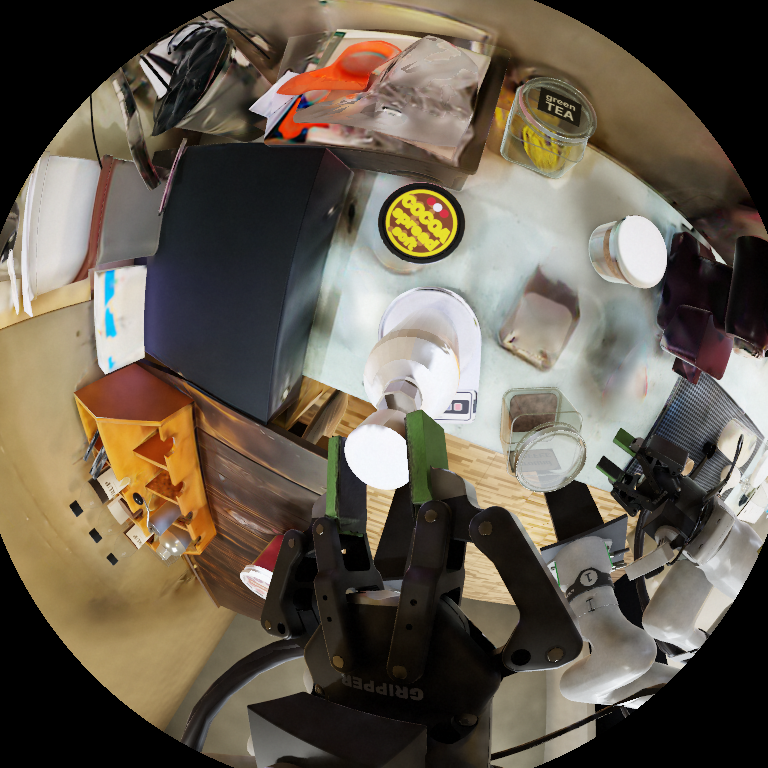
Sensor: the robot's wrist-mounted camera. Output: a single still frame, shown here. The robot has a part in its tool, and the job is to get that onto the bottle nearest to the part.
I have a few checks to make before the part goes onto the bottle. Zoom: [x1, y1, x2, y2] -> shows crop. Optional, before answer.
[330, 370, 470, 510]
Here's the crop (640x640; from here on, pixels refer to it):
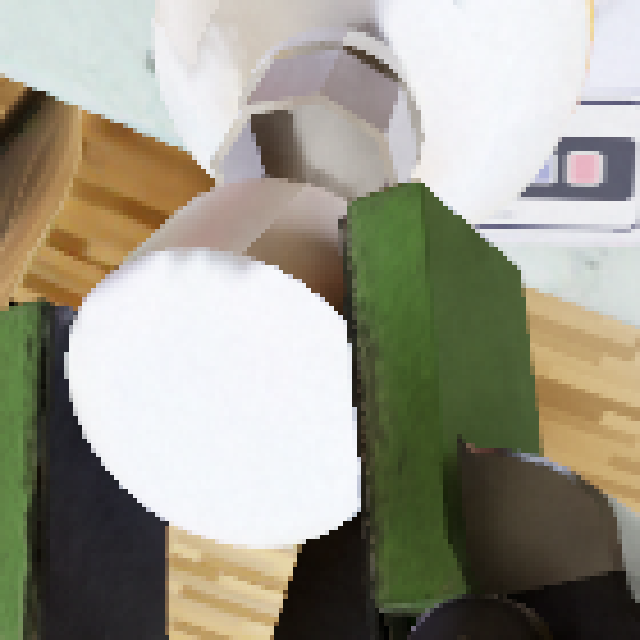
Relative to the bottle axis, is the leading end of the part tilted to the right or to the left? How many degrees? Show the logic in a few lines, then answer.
Leading end at (285, 322)
20 mm back along its center line: (214, 414)
If it were straight, that would be at (242, 434)
The difference has a component of 33.9 px to the left
At about 10.62 px/mm, that's 33.9 / 10.62 = 3.2 mm
Its tail end leans asin(3.2 / 20) = 9° that way, so its leading end points to the right
Answer: 9° right
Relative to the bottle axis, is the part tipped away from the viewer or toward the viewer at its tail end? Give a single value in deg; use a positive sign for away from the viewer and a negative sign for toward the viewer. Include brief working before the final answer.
If it were straight, the part would be seen about 35° from end-on
It's seen about 33° from end-on
Its tail end leans 35 - 33 = 2° toward the viewer, so its leading end points away from the viewer
Answer: -2
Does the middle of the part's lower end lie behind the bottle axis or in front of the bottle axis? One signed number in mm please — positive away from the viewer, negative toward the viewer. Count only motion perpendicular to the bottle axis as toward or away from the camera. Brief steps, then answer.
Leading end at (285, 322), bottle at (305, 183)
Gap along the axis ≈ 42.8 mm
Pushed straight on, it lands at (347, 152)
Its miss has a component of 44.4 px toward the viewer
Scale that way ≈ 6.45 px/mm
Offset = 44.4 / 6.45 = 6.9 mm
Answer: -6.9
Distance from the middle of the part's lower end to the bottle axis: 7.8 mm
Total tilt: 9°
